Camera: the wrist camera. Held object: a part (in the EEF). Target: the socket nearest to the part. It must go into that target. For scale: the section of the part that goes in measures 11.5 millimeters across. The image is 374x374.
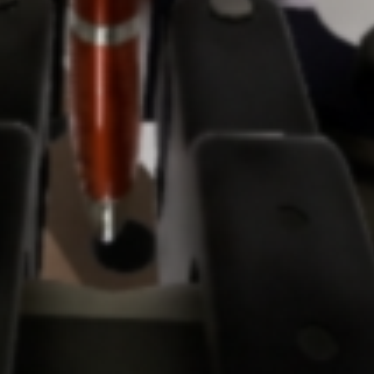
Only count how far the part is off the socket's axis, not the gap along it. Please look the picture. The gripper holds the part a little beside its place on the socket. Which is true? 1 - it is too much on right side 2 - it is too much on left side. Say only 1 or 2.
2

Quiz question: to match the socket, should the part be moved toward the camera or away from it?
Away from it

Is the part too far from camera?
No

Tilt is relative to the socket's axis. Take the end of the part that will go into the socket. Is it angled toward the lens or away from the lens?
Away from the lens

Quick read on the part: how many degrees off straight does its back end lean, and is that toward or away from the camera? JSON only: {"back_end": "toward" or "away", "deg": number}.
{"back_end": "toward", "deg": 5.9}
